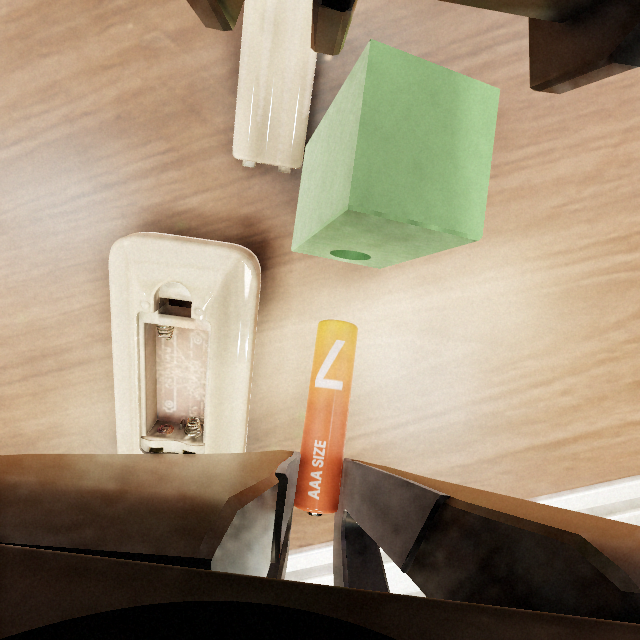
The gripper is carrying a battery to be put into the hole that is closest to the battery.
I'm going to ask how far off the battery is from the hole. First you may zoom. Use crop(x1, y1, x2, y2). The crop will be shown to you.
crop(230, 190, 530, 490)
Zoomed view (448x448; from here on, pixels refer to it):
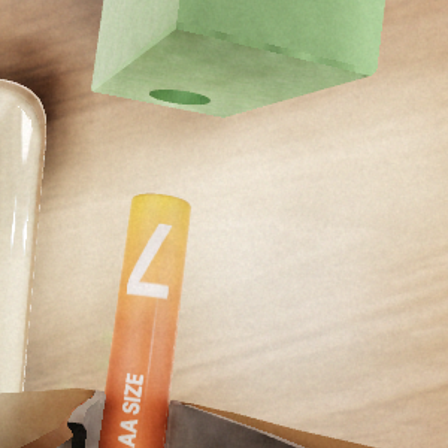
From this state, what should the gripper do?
Swing the battery's rear end 12° away from the viewer, pivoting on its leading end. Shift the battery 0.7 mm to the right and 2.9 mm away from the viewer. Then push it straight in.
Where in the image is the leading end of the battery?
(161, 200)
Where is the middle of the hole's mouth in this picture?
(179, 97)
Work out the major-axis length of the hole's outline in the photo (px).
63 px
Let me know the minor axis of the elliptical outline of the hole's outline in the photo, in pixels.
14 px
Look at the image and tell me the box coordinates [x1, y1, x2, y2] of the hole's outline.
[148, 89, 210, 105]
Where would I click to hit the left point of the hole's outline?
(148, 93)
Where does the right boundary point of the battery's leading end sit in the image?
(191, 204)
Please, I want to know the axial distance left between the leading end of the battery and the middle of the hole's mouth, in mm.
18.4 mm
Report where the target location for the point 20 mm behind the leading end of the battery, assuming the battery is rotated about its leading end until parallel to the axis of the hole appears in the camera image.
(145, 319)
